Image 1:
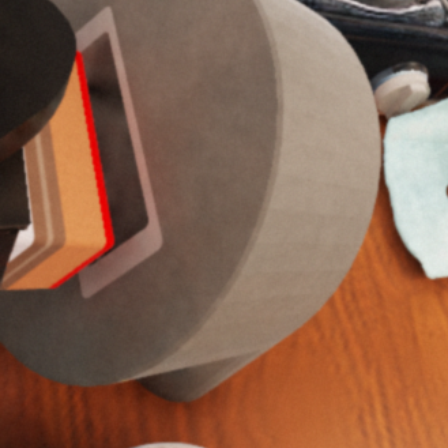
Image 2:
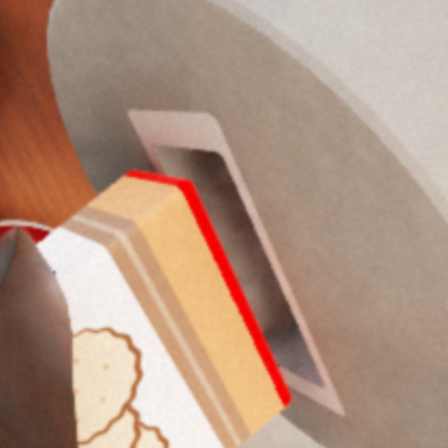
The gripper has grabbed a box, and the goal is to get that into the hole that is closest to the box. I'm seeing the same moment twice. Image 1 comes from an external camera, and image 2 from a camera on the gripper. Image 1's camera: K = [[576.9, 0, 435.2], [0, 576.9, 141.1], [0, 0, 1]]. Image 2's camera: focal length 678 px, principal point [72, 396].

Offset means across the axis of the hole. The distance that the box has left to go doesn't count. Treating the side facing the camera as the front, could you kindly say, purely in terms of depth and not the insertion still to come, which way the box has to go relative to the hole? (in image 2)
Toward the front
